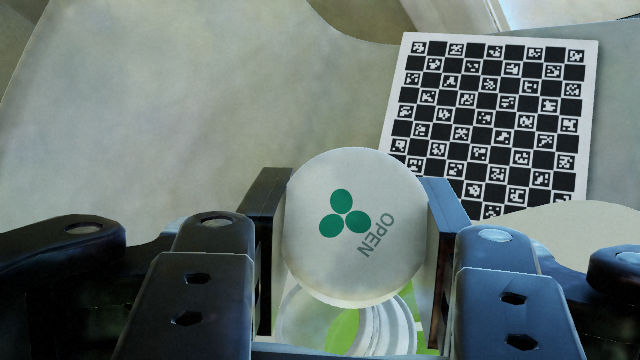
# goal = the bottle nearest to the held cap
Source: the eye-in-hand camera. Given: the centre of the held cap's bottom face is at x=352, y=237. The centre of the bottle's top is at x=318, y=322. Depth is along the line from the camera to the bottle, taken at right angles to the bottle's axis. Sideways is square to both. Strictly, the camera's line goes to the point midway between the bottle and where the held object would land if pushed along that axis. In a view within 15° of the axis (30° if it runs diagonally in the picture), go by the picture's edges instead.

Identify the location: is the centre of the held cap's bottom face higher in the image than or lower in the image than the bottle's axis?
Higher
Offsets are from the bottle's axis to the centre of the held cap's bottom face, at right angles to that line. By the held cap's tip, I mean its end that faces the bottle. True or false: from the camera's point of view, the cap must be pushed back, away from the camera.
True
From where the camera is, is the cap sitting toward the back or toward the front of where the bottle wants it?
front
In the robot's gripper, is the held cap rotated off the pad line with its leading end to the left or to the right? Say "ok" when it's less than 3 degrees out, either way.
ok
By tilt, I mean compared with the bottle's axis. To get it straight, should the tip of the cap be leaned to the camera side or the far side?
Lean it 29° to the camera side.
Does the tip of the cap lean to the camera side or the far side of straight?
It leans to the far side, by 29°.
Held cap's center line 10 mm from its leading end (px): x=353, y=227
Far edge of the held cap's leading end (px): x=296, y=196
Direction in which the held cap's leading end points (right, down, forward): [0.03, 0.28, 0.96]
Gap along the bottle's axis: 16.6 mm
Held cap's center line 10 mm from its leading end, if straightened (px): x=330, y=219
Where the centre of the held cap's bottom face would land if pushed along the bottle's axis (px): x=383, y=263
